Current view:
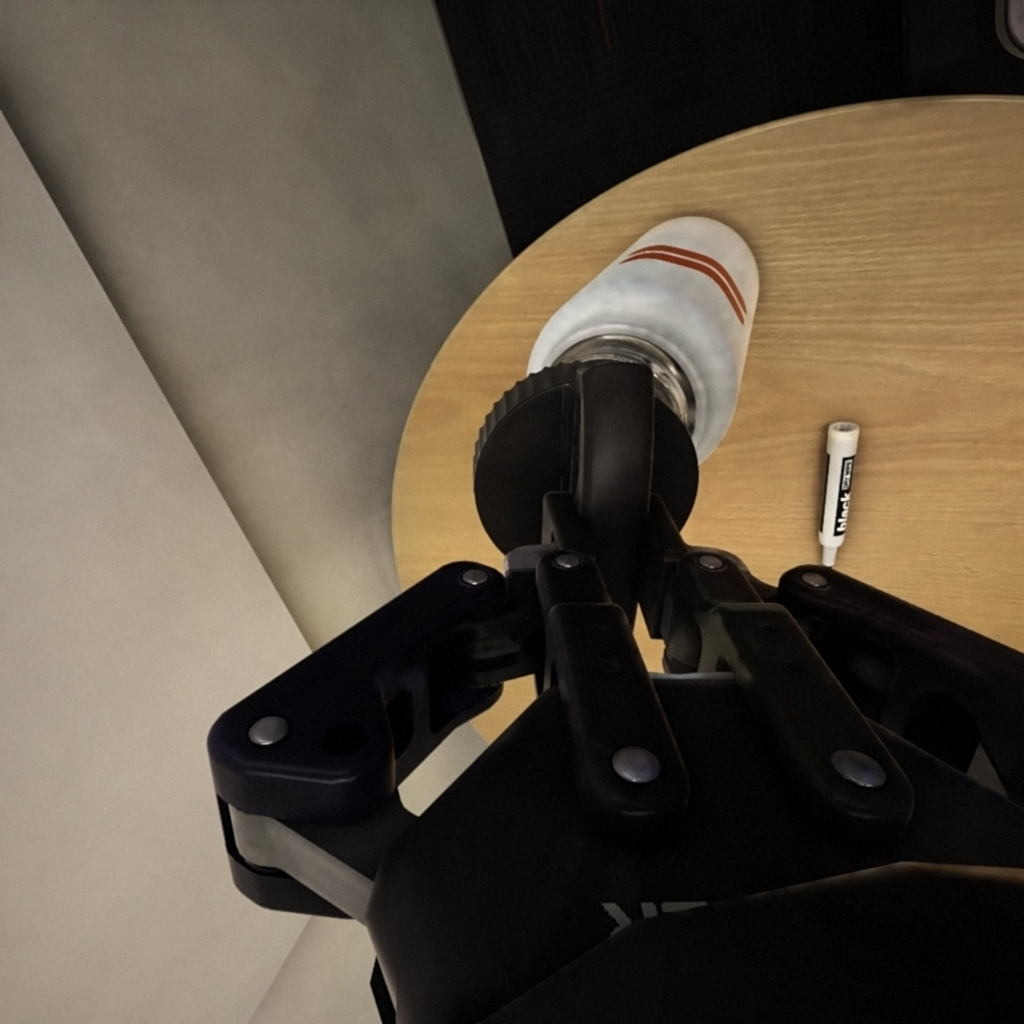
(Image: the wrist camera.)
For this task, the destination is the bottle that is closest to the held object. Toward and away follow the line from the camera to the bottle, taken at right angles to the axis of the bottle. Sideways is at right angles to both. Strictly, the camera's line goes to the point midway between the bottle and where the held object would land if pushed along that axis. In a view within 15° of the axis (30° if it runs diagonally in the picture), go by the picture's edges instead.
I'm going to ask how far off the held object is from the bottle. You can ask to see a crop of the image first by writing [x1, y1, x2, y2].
[400, 240, 770, 610]
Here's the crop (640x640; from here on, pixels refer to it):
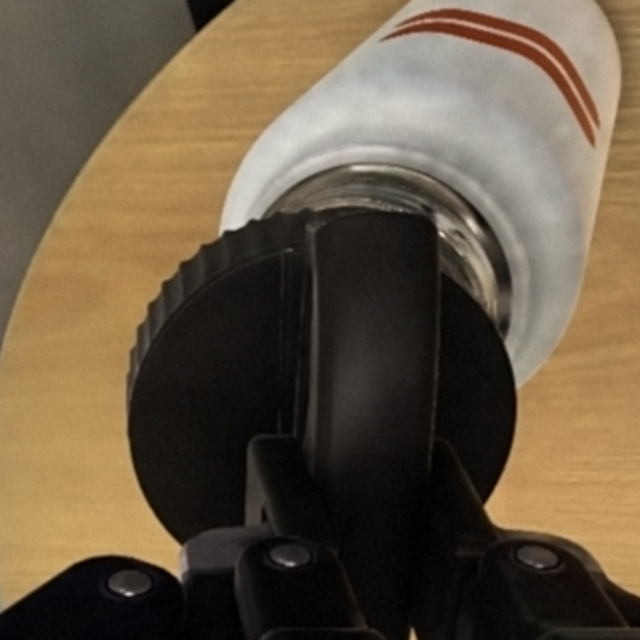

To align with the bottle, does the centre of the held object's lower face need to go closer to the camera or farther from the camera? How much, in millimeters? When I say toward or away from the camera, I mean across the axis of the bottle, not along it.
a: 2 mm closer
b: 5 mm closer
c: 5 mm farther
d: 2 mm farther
c

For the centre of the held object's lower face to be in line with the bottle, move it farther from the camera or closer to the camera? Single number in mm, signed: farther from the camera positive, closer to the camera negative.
5

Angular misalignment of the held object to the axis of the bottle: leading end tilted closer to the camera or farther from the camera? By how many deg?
Farther, 14°

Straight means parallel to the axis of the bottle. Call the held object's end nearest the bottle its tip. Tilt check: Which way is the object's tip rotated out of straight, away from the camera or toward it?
The tip is rotated 14° away from the camera.

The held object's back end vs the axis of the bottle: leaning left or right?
Right

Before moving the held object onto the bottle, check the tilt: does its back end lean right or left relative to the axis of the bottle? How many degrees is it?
Right, 18°
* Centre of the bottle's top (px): (356, 324)
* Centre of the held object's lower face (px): (308, 386)
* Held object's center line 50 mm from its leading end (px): (349, 514)
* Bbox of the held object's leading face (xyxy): [126, 206, 490, 543]
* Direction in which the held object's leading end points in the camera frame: [-0.03, -0.45, 0.89]
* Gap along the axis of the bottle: 43 mm
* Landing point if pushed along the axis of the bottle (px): (360, 301)
